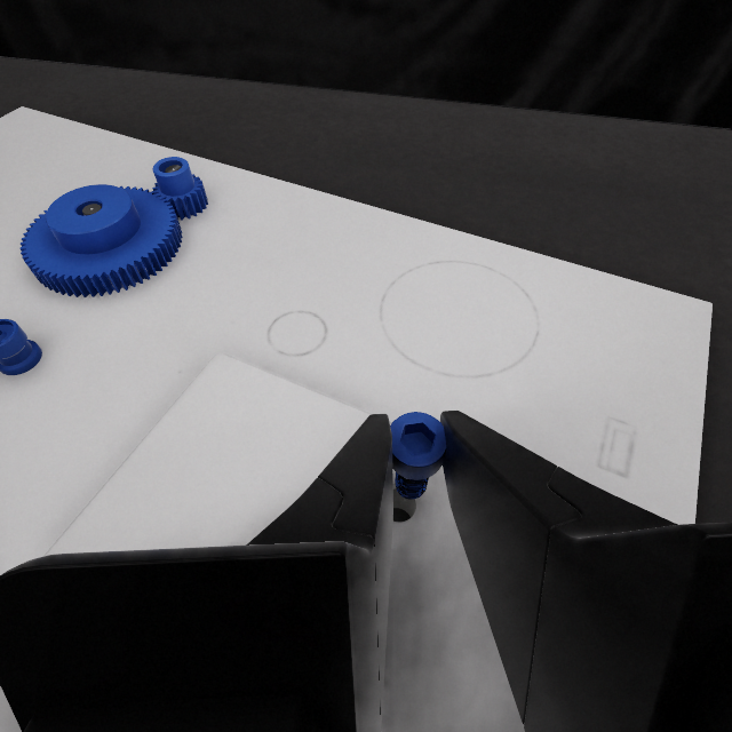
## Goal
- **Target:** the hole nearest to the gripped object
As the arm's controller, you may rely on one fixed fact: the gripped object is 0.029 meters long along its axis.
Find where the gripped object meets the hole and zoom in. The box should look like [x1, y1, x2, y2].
[340, 400, 490, 550]
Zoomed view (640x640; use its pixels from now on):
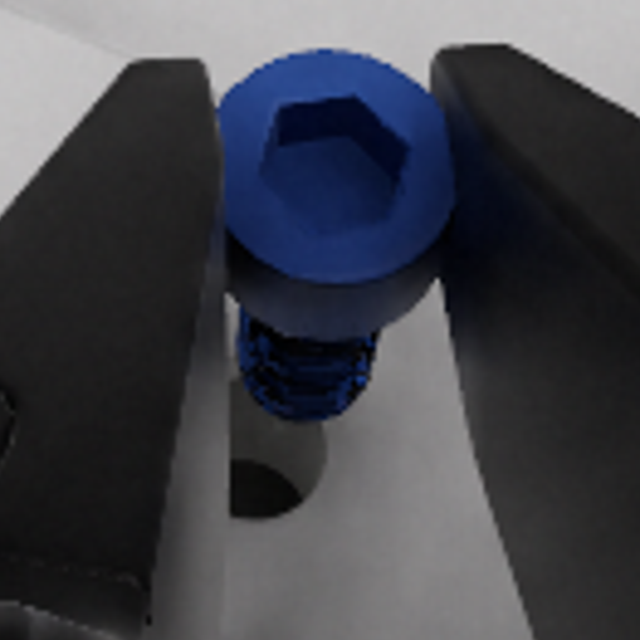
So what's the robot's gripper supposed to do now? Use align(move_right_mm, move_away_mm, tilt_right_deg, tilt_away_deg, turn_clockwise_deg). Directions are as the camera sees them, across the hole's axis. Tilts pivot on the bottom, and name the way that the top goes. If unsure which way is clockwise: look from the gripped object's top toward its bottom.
align(-2.3, -4.1, 0, 4, 0)
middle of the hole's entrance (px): (252, 446)
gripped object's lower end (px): (303, 356)
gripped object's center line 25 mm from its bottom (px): (328, 188)
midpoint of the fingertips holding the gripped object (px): (294, 146)
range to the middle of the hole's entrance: 13.6 cm
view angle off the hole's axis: 21.6 deg
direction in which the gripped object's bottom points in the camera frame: [0.03, 0.55, 0.84]
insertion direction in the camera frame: [0.01, 0.60, 0.80]
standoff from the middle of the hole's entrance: 6 mm
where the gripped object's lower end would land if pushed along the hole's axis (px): (297, 392)
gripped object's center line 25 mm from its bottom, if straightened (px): (335, 157)
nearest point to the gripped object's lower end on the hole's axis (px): (256, 412)
